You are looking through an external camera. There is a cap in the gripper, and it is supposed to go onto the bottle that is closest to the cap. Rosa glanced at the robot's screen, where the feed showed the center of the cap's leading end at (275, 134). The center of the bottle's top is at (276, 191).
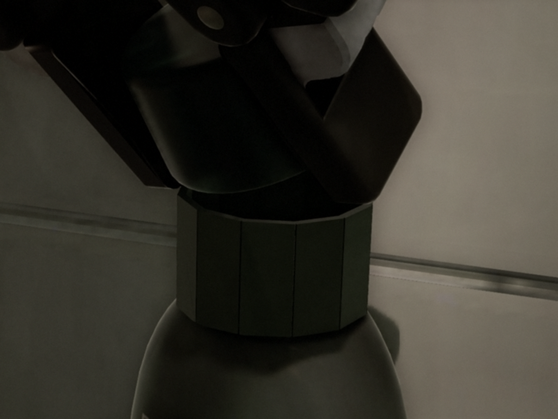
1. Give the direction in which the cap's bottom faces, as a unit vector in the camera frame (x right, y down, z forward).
[0.38, 0.79, 0.49]
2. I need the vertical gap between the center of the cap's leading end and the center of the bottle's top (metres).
0.0097
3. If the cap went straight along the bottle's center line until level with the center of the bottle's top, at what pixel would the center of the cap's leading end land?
(274, 191)
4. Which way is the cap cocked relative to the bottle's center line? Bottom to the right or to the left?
right
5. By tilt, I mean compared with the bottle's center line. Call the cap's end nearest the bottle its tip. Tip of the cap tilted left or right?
Right
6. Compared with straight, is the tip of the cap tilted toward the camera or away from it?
The tip is tilted 14° away from the camera.
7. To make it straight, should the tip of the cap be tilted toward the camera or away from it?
The tip should be tilted 14° toward the camera.
